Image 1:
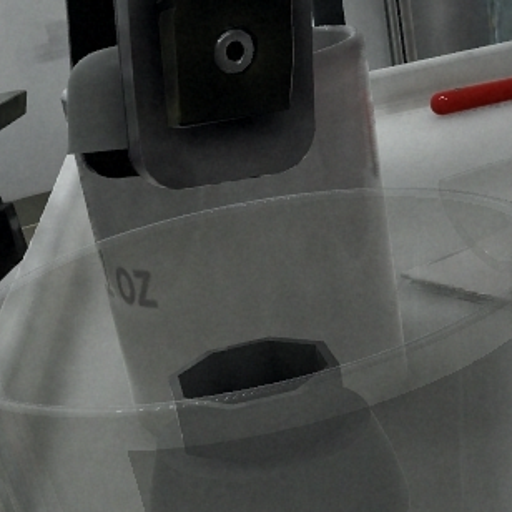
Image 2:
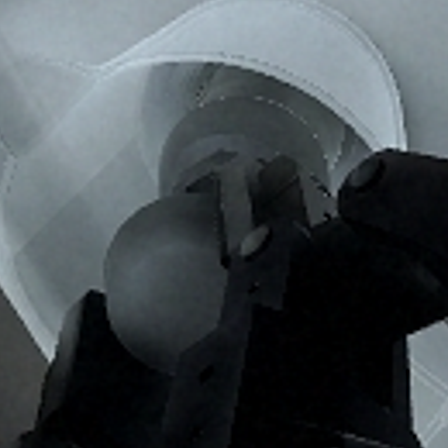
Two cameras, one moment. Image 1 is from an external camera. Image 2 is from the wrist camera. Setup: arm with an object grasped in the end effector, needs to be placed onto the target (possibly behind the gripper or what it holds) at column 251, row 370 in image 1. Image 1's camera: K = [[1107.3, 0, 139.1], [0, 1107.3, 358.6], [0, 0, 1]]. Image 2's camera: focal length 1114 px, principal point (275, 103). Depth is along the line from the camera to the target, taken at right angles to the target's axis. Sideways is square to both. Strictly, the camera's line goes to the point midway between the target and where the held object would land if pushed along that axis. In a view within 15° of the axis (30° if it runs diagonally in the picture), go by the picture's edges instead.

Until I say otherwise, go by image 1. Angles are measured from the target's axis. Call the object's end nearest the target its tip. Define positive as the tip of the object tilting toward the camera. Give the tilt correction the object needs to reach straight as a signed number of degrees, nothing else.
-10
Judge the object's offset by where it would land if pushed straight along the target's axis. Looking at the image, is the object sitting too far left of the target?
Yes
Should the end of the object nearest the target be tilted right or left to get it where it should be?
right
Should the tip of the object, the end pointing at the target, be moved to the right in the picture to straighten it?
Yes
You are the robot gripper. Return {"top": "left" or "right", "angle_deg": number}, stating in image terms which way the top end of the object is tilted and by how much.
{"top": "right", "angle_deg": 6}
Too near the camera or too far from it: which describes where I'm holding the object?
Too far from it.
